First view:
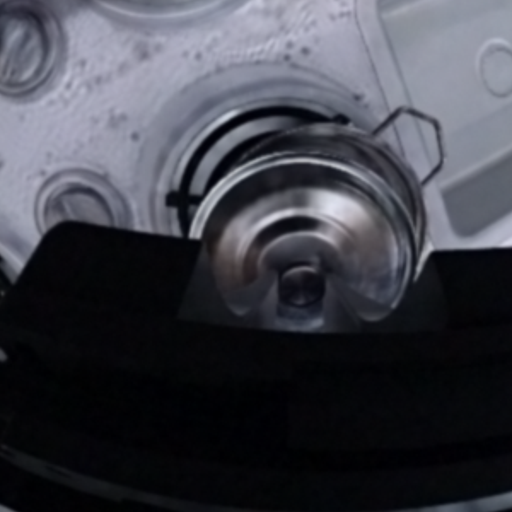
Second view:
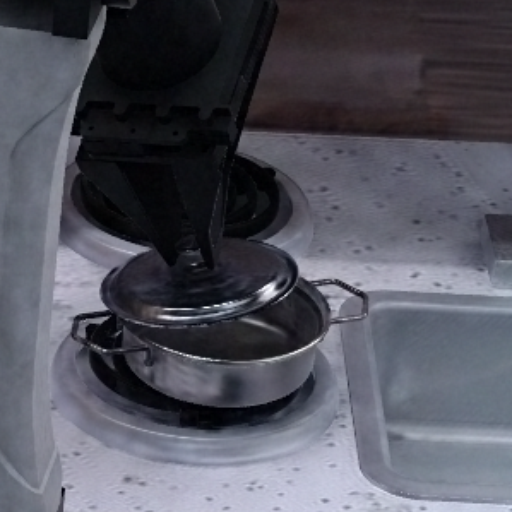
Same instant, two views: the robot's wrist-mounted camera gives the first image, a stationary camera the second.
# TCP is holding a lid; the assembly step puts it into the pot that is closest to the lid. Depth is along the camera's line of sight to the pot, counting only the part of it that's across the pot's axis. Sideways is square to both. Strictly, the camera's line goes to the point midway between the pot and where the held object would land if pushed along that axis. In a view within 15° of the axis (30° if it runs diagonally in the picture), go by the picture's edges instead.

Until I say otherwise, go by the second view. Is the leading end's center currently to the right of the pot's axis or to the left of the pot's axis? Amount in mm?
Left, 12 mm
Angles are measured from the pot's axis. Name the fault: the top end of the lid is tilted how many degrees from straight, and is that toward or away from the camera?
3 degrees away from the camera
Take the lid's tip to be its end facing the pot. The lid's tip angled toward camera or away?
toward
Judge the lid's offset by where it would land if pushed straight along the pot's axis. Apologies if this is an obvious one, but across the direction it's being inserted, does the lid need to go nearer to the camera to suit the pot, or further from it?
further
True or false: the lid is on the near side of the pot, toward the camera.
True
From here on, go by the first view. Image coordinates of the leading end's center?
(302, 263)
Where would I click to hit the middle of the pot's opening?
(322, 241)
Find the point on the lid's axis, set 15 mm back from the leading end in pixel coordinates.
(301, 279)
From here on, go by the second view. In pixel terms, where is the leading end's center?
(199, 282)
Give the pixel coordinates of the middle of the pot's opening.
(222, 305)
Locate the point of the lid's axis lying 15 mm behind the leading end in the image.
(195, 253)
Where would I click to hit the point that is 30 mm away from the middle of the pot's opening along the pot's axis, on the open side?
(228, 248)
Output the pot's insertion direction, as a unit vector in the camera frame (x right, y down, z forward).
[-0.05, 0.87, 0.48]
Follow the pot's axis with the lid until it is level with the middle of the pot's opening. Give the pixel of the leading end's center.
(197, 305)
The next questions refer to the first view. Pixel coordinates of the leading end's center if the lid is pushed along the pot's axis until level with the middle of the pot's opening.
(296, 253)
